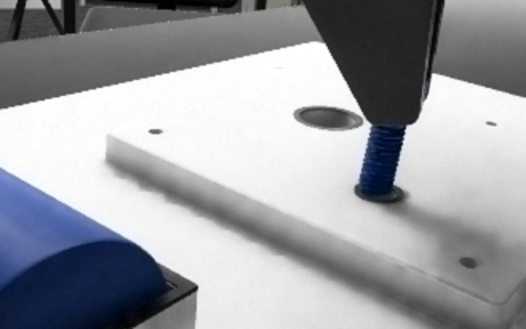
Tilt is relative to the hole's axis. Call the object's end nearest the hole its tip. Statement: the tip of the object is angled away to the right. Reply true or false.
false
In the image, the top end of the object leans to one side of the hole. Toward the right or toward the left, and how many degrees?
Toward the right, 5°
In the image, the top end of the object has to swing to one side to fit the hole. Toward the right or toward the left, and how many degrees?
Toward the left, 5°
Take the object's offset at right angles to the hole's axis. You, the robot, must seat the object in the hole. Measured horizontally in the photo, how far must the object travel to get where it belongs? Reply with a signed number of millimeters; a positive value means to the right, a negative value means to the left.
+1.0 mm
